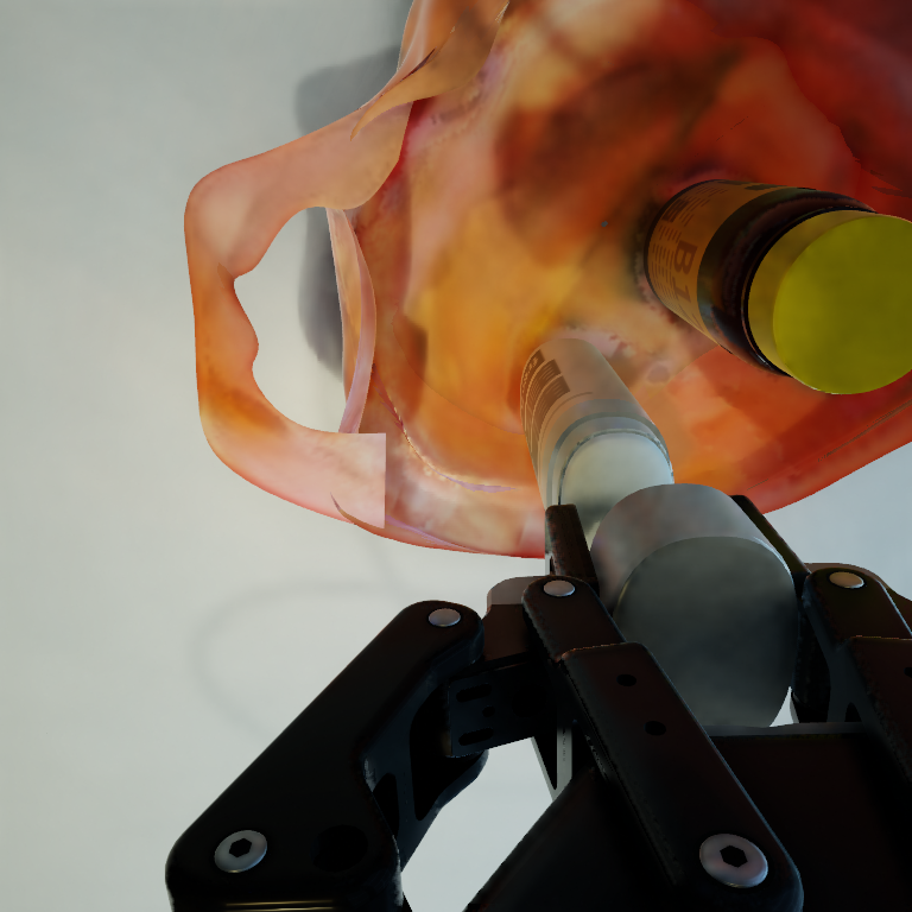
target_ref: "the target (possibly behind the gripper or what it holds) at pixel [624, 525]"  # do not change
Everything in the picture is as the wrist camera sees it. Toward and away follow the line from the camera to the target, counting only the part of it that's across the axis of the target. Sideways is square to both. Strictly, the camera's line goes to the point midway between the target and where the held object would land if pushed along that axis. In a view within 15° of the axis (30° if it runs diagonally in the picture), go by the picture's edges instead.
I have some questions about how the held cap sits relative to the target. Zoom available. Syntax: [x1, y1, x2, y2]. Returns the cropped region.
[460, 430, 850, 820]
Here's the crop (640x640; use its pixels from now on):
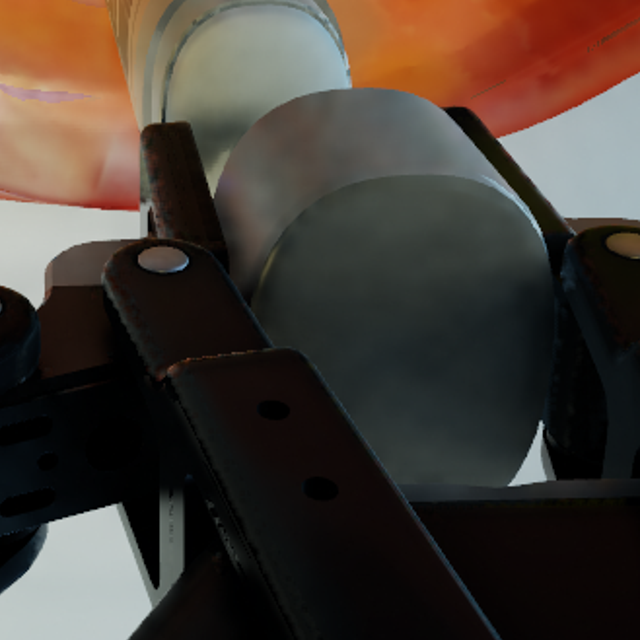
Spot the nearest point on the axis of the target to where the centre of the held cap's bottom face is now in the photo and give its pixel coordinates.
(335, 292)
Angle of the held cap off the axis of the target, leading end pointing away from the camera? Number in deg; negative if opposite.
1
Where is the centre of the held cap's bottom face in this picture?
(343, 264)
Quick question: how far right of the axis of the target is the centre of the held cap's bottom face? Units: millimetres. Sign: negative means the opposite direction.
2.3
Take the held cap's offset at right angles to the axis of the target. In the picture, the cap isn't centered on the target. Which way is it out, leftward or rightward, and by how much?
Rightward, 2.3 mm
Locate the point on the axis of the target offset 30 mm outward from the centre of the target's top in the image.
(322, 265)
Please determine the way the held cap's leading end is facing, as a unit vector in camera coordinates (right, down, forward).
[0.00, -0.34, 0.94]
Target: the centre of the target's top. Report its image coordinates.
(269, 156)
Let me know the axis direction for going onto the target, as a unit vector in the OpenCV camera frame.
[-0.01, -0.35, 0.94]
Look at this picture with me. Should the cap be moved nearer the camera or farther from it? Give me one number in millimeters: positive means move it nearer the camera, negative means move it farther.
-3.1 mm
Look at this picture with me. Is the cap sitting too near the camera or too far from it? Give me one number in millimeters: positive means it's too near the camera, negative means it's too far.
+3.1 mm
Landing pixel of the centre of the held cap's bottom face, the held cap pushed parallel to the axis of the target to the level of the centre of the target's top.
(275, 132)
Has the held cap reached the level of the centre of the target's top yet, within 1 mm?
No
